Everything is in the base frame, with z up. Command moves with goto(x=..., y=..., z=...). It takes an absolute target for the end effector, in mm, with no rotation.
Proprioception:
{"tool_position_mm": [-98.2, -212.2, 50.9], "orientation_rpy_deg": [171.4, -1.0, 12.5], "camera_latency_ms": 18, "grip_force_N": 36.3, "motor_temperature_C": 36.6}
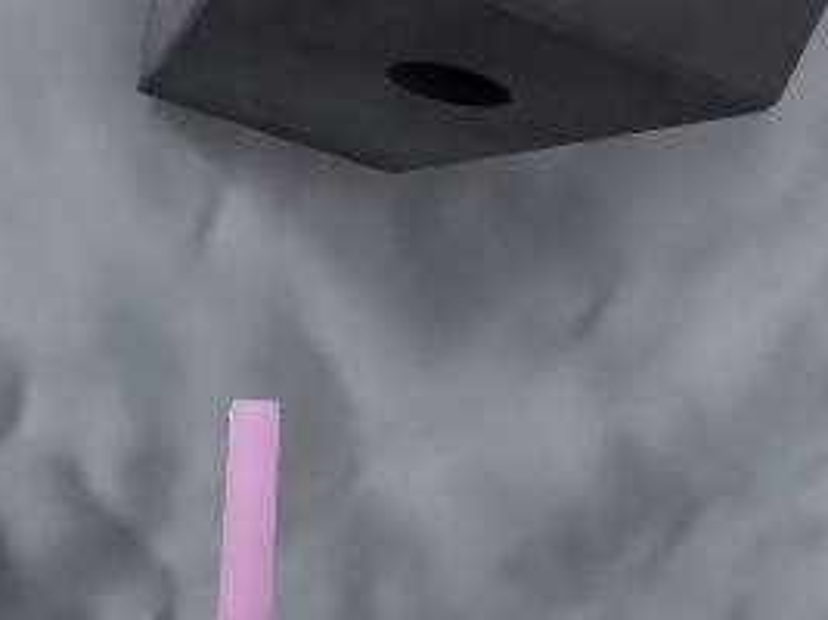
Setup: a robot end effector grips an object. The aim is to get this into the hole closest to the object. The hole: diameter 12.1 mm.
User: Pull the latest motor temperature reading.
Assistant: 36.6 C
